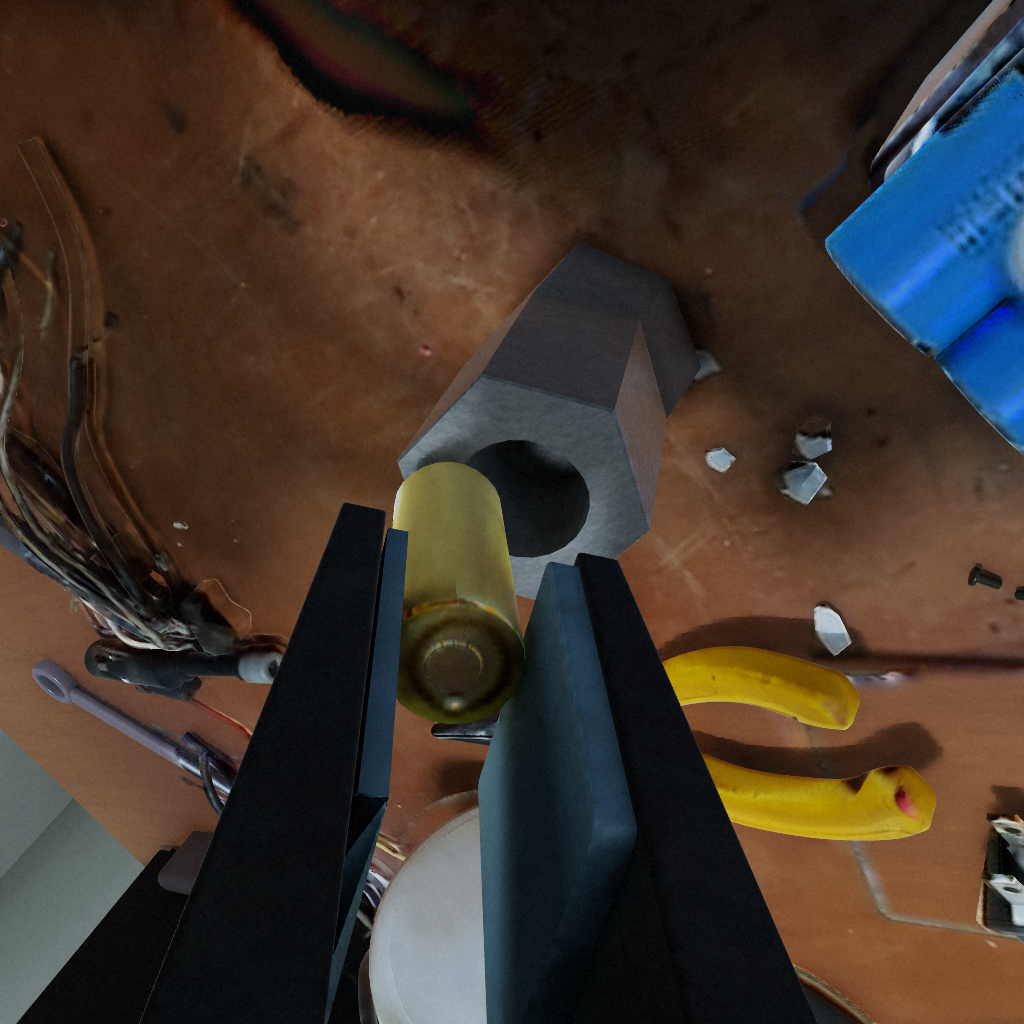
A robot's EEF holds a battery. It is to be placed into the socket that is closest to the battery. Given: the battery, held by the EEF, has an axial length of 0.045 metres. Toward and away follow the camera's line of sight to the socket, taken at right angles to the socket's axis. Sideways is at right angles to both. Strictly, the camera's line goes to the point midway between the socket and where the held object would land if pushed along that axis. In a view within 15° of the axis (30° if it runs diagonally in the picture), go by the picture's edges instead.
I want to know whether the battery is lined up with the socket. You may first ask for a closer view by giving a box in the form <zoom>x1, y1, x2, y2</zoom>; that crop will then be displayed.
<zoom>250, 410, 690, 850</zoom>
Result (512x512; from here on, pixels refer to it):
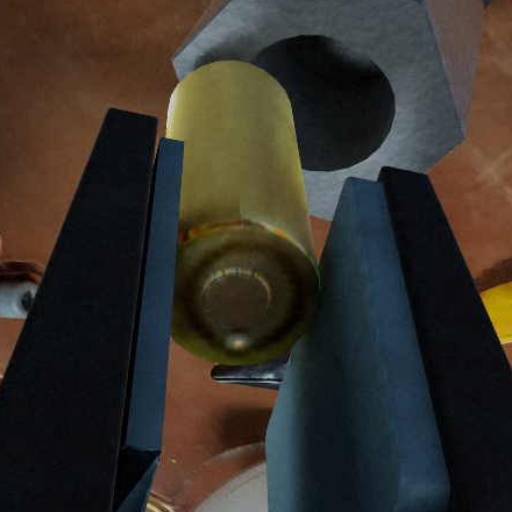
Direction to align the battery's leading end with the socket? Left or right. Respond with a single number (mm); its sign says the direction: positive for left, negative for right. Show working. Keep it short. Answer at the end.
Leading end at (230, 110), socket at (316, 101)
Gap along the axis ≈ 4.4 mm
Pushed straight in, it lands at (238, 95)
Its miss has a component of 72.5 px left
Scale that way ≈ 8.41 px/mm
Offset = 72.5 / 8.41 = 8.6 mm
So: -8.6
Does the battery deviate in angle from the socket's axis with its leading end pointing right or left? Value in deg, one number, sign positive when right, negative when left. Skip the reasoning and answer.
-11
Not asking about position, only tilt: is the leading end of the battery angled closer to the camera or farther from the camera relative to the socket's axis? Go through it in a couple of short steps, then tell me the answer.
Leading end at (230, 110)
30 mm back along its center line: (233, 220)
If it were straight, that would be at (157, 244)
The difference has a component of 48.1 px closer to the camera
At about 8.75 px/mm, that's 48.1 / 8.75 = 5.5 mm
Its rear end leans asin(5.5 / 30) = 11° that way, so its leading end points farther from the camera
So: farther
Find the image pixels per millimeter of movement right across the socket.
8.5
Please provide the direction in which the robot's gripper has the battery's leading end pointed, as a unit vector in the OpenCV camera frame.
[-0.07, -0.35, 0.93]
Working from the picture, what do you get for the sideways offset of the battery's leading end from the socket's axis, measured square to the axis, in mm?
9.4
